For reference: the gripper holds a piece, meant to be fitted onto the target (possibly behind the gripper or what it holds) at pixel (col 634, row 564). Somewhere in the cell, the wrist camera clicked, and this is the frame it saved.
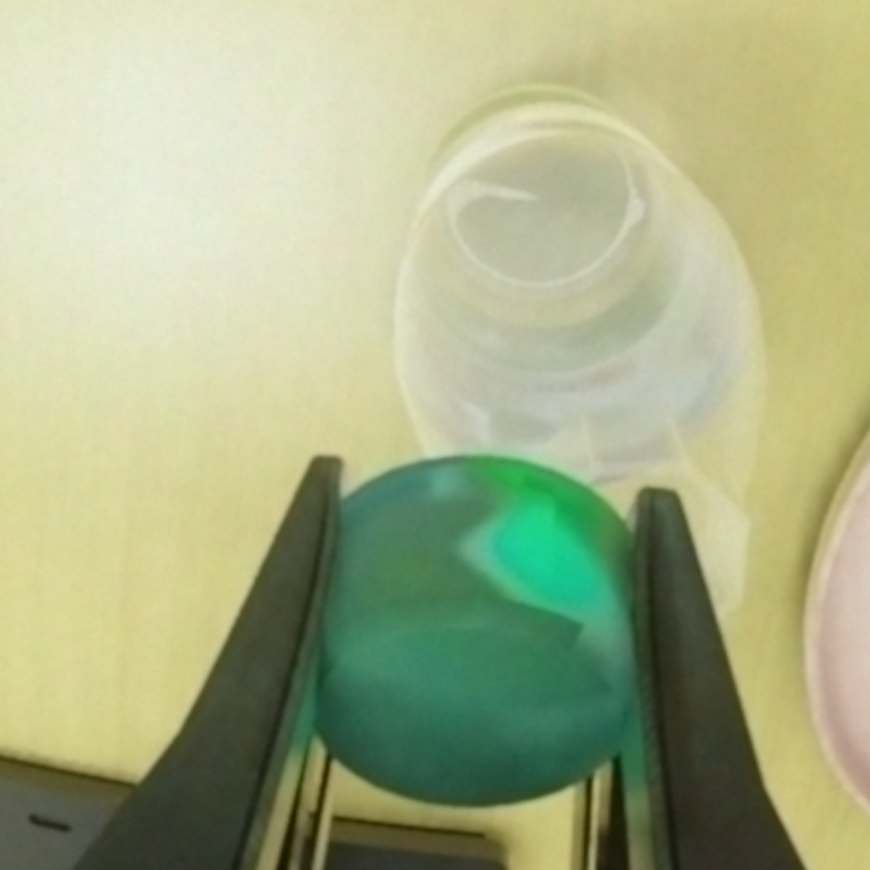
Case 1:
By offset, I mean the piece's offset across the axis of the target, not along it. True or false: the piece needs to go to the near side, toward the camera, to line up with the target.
False

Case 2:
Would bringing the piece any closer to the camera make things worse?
Yes

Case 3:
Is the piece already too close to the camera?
Yes

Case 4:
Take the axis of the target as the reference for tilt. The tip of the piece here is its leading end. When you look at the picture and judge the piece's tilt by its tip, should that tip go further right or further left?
The tip should go further left.

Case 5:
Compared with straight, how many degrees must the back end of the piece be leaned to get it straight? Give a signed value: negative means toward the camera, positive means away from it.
-18.2°

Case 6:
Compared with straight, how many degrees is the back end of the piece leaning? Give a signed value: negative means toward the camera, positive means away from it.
+18.2°

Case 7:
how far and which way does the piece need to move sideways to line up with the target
16 mm right
